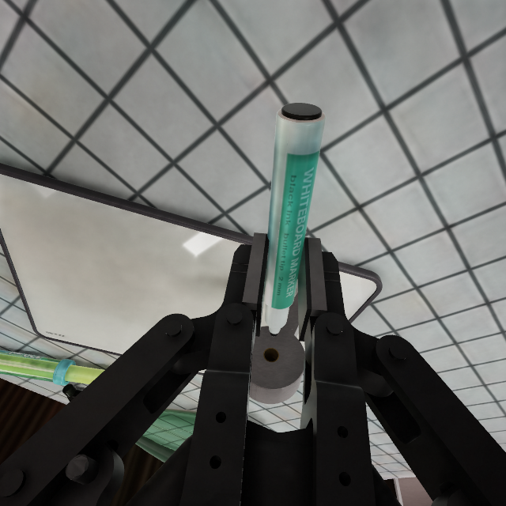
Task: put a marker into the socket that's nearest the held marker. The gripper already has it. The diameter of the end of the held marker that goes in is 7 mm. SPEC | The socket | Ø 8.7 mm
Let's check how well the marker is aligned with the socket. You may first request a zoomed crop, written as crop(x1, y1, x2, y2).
crop(230, 280, 330, 380)
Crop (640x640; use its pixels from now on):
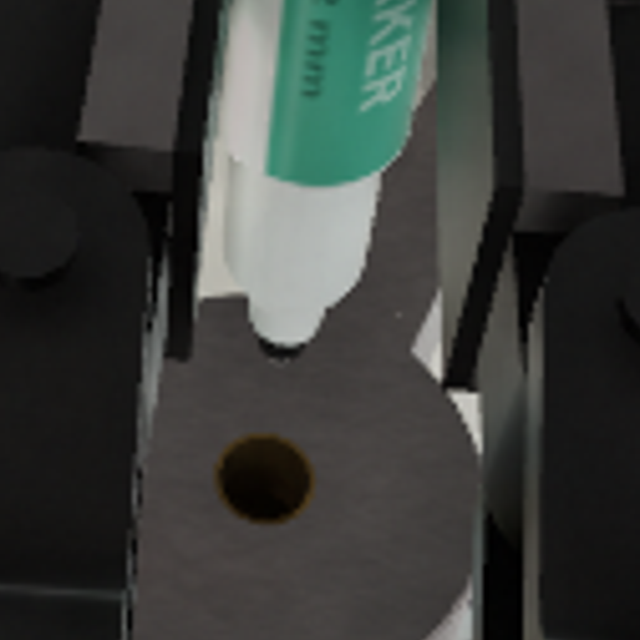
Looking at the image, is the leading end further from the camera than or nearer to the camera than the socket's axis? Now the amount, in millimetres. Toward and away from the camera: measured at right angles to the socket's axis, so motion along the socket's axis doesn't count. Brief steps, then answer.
Leading end at [279, 358], socket at [264, 478]
Gap along the axis ≈ 22.1 mm
Pushed straight in, it lands at [262, 483]
Its miss has a component of 5.0 px nearer to the camera
Scale that way ≈ 9.44 px/mm
Offset = 5.0 / 9.44 = 0.5 mm
=> nearer, 0.5 mm
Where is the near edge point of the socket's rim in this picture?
[259, 519]
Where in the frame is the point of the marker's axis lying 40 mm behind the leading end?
[316, 66]
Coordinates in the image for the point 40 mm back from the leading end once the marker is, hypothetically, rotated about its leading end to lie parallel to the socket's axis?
[319, 67]
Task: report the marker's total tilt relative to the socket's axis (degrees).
0 degrees
